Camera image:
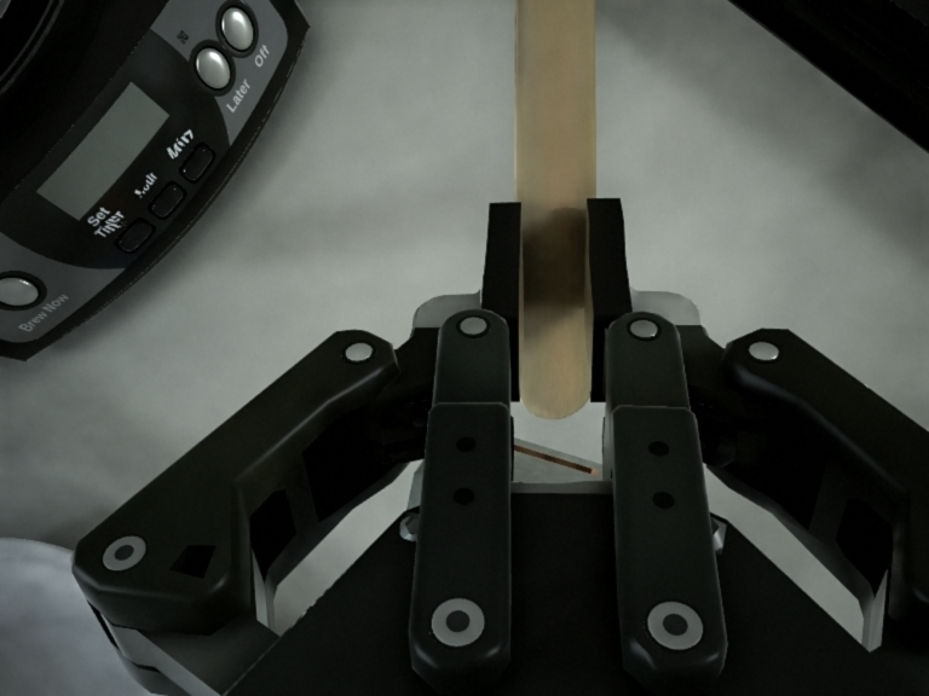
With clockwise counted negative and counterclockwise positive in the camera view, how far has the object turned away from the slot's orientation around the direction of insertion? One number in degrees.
+24°

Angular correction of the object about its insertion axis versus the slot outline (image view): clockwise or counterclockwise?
clockwise

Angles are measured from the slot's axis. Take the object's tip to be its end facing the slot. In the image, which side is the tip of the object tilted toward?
Right

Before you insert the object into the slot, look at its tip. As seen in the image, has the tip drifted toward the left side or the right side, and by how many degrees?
The right side, 13 degrees

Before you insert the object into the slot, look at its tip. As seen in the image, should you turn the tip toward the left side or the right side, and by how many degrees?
The left side, 13 degrees

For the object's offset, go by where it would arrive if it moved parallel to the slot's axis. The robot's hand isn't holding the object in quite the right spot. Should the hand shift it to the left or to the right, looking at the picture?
It should shift it to the right.

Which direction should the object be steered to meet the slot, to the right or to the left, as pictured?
It should be steered to the right.

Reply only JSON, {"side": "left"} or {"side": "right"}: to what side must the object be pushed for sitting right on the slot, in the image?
{"side": "right"}

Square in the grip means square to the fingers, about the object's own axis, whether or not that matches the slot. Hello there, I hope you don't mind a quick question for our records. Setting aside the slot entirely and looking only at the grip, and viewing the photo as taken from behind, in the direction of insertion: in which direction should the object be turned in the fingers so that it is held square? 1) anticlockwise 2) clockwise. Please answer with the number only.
2

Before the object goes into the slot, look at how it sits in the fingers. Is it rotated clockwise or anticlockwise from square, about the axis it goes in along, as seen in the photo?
It's rotated anticlockwise from square.

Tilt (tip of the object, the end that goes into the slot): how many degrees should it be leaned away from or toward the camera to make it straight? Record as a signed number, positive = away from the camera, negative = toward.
-6°

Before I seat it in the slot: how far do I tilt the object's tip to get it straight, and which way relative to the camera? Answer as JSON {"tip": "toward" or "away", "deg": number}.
{"tip": "toward", "deg": 6}

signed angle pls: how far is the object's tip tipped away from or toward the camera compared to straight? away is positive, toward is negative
+6°

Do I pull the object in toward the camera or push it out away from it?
Pull it in toward the camera, 10.9 mm.

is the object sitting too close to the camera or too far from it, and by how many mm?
too far from the camera, 10.9 mm

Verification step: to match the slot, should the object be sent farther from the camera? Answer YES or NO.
NO
